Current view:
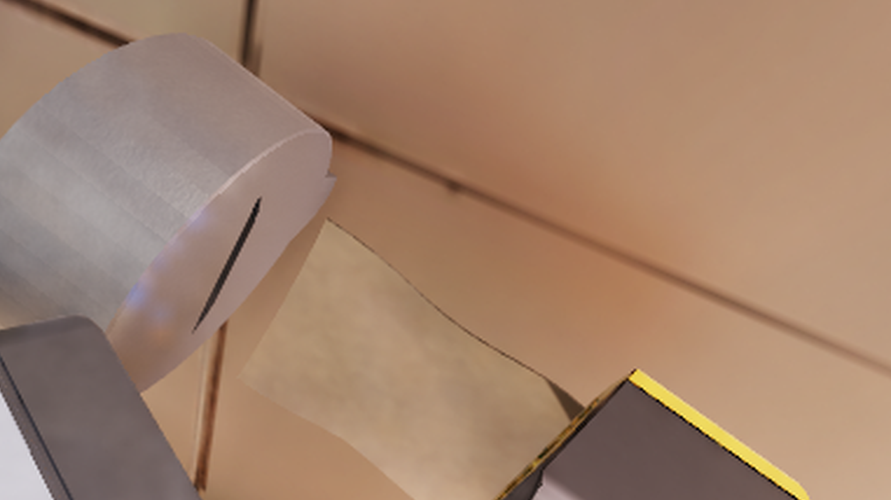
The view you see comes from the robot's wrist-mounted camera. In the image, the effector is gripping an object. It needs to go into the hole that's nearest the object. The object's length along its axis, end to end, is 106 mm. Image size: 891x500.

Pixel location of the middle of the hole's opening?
[227, 269]
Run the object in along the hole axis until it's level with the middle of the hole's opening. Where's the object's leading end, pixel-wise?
[203, 242]
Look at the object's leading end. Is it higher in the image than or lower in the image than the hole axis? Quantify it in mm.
higher, 2 mm
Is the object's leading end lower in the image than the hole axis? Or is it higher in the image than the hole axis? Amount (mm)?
higher, 2 mm
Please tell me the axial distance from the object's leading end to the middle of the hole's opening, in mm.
22 mm
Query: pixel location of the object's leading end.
[279, 300]
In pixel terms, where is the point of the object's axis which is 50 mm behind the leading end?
[450, 427]
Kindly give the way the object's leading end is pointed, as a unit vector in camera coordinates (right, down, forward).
[-0.80, -0.60, -0.04]
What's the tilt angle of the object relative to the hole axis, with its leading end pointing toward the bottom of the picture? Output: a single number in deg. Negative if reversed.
0
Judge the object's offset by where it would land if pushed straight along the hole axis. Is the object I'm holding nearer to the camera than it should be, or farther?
It's nearer than it should be.
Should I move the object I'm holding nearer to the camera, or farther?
I should move it farther.
